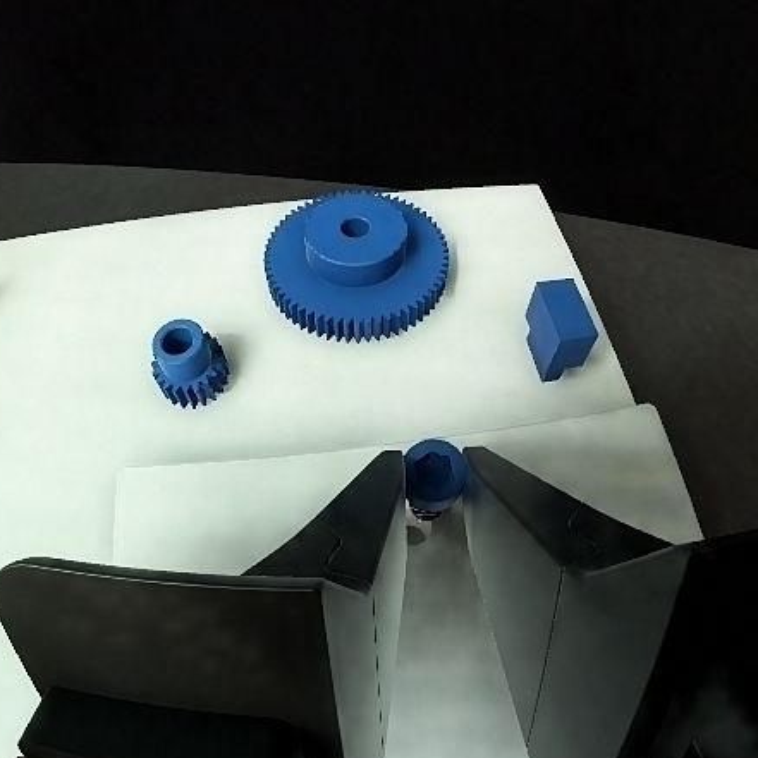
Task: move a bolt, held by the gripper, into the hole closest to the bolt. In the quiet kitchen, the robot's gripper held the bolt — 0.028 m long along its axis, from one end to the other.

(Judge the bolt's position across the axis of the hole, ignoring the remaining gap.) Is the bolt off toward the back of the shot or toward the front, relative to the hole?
Toward the back

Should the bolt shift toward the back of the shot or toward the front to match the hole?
Toward the front

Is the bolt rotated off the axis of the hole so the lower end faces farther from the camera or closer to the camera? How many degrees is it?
6° farther

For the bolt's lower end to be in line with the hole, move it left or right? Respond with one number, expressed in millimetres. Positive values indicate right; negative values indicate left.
-2.0

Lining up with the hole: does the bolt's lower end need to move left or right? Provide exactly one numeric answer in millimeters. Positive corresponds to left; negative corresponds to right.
2.0

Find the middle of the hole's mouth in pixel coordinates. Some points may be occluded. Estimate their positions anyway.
(412, 526)

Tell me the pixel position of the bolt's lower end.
(426, 504)

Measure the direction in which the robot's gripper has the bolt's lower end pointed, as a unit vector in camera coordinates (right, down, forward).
[0.01, 0.53, 0.85]

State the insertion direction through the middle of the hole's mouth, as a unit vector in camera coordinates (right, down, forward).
[-0.02, 0.61, 0.79]

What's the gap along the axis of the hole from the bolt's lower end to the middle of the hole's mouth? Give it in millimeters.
6.1 mm

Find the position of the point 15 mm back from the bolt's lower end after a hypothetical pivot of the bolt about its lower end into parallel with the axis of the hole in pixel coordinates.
(432, 481)

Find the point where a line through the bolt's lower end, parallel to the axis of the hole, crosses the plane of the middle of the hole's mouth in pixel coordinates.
(424, 512)
